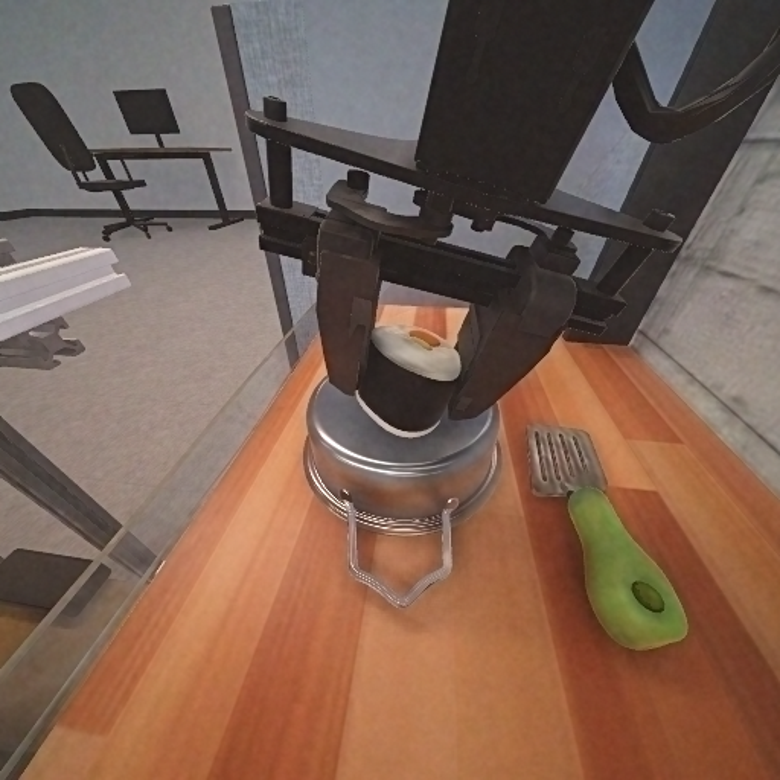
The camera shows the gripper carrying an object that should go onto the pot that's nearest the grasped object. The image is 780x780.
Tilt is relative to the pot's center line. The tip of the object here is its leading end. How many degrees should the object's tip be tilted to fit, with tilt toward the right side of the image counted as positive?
14°
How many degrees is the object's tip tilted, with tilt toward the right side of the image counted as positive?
-14°
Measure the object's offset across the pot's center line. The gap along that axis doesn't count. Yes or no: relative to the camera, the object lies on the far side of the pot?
No
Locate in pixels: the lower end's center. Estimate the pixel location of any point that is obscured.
(398, 403)
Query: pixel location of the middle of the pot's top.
(402, 394)
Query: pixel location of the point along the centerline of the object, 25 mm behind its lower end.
(417, 347)
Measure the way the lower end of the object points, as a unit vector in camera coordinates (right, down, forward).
[-0.24, 0.79, 0.56]
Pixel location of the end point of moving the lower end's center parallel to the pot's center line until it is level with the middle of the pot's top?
(398, 419)
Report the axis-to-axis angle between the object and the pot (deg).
15°
